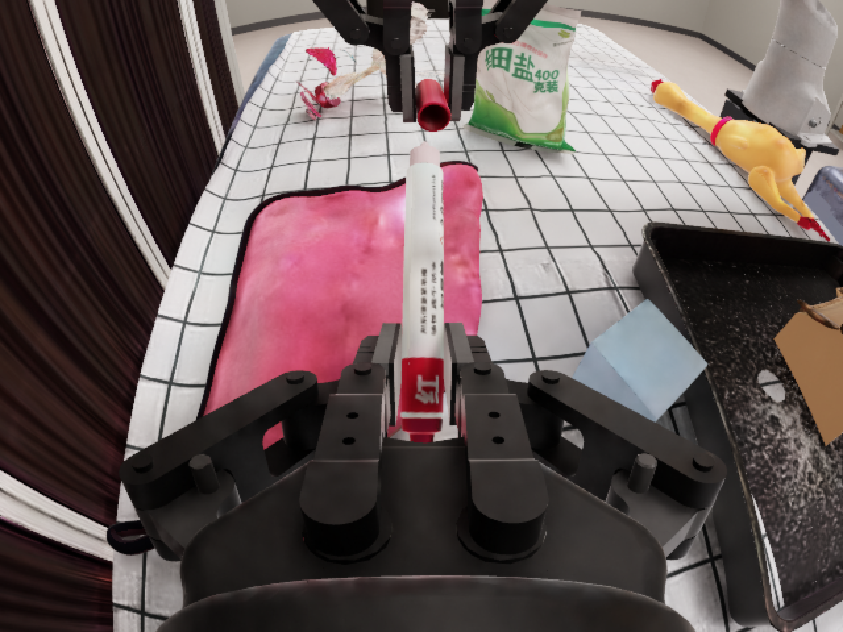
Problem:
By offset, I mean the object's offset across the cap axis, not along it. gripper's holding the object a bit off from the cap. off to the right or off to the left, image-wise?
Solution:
to the left
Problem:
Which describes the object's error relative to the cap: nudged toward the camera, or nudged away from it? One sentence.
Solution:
It's nudged toward the camera.
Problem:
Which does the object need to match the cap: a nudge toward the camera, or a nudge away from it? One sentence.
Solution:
It needs a nudge away from the camera.
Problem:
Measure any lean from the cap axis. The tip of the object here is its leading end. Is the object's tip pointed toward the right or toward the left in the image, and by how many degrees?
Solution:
Toward the right, 8°
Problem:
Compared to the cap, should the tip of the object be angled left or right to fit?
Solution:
Left.
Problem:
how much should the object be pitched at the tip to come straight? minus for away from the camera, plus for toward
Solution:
-24°
